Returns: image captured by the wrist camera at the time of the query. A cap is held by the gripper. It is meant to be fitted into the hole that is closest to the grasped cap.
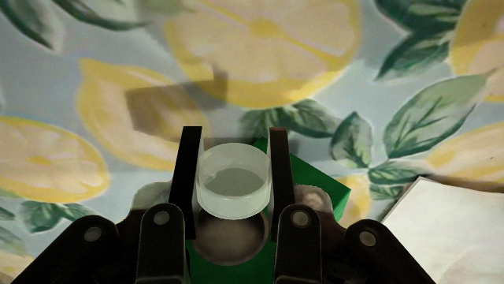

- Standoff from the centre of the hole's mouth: 30.0 mm
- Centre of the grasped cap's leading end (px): [234, 191]

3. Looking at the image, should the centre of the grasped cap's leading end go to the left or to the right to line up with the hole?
Left
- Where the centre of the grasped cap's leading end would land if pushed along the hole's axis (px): [234, 233]
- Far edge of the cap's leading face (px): [232, 164]
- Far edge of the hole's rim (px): [227, 197]
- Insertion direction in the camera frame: [-0.02, 0.69, 0.73]

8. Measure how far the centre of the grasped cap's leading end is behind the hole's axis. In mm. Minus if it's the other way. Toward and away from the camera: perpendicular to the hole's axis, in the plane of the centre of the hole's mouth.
-2.7
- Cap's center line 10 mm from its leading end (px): [233, 171]

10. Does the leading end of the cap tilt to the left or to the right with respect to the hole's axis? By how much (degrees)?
1° left
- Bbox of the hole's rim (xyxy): [192, 197, 264, 262]
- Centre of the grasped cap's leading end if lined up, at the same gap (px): [226, 185]

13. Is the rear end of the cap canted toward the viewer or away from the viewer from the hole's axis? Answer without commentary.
Away
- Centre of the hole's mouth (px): [228, 227]
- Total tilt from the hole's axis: 7°
